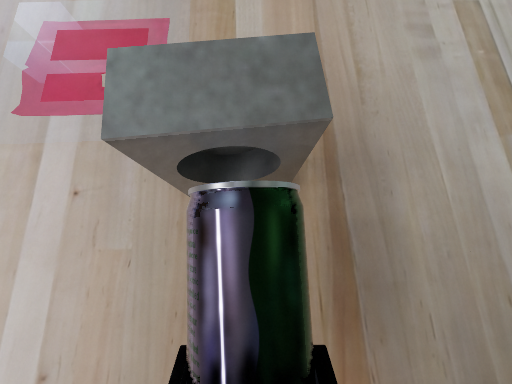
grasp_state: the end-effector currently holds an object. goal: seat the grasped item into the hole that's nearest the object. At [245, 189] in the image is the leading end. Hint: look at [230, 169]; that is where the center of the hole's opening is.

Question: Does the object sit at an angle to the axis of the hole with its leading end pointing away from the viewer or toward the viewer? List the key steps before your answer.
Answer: If it were straight, the object would be seen about 76° from end-on
It's seen about 83° from end-on
Its back end leans 83 - 76 = 7° away from the viewer, so its leading end points toward the viewer
So: Toward

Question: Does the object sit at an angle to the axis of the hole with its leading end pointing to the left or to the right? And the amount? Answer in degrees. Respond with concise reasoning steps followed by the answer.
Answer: Leading end at [245, 189]
50 mm back along its center line: [249, 301]
If it were straight, that would be at [256, 306]
The difference has a component of 6.6 px to the left
At about 2.34 px/mm, that's 6.6 / 2.34 = 2.8 mm
Its back end leans asin(2.8 / 50) = 3° that way, so its leading end points to the right
So: Right, 3 degrees

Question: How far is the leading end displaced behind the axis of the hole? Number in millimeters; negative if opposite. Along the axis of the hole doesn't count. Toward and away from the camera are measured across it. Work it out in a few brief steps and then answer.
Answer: Leading end at [245, 189], hole at [230, 169]
Gap along the axis ≈ 16.4 mm
Pushed straight in, it lands at [241, 157]
Its miss has a component of 11.2 px toward the viewer
Scale that way ≈ 0.71 px/mm
Offset = 11.2 / 0.71 = 15.8 mm
So: -15.8
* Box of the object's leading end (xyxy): [188, 180, 299, 195]
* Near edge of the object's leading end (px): [246, 180]
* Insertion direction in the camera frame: [-0.11, -0.97, 0.23]
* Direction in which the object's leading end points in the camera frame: [-0.04, -0.99, 0.11]
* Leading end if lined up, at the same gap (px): [233, 197]
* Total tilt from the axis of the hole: 8 degrees
